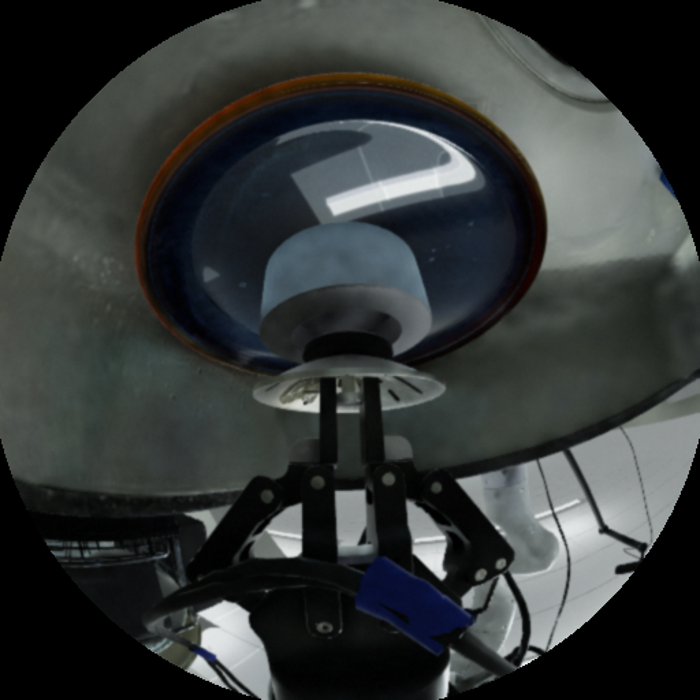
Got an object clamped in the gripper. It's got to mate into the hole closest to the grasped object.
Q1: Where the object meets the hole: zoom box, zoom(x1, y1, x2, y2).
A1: zoom(240, 260, 430, 450)
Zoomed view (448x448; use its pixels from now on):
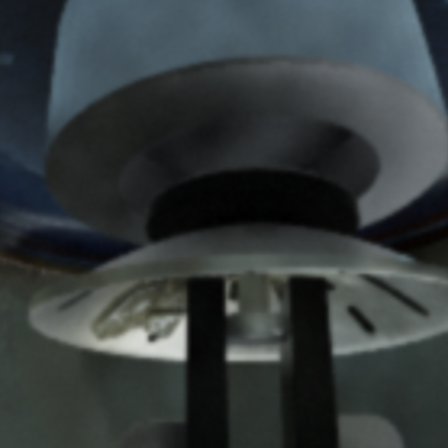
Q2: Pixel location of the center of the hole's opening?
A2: (250, 185)
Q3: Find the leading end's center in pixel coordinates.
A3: (251, 202)
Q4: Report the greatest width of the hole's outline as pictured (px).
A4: 261
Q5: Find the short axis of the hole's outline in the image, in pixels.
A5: 116
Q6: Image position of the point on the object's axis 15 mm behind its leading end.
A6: (254, 274)
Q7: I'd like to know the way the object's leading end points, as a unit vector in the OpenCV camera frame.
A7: [-0.03, -0.93, 0.37]
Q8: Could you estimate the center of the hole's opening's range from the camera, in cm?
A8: 11.6 cm
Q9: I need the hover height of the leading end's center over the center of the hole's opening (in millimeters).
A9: 2
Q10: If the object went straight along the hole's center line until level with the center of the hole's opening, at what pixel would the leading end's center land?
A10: (250, 191)
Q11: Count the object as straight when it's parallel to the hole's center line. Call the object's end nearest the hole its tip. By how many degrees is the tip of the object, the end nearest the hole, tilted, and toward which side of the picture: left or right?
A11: 3° to the right
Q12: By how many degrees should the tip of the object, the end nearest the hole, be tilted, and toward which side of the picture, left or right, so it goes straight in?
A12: 3° to the left
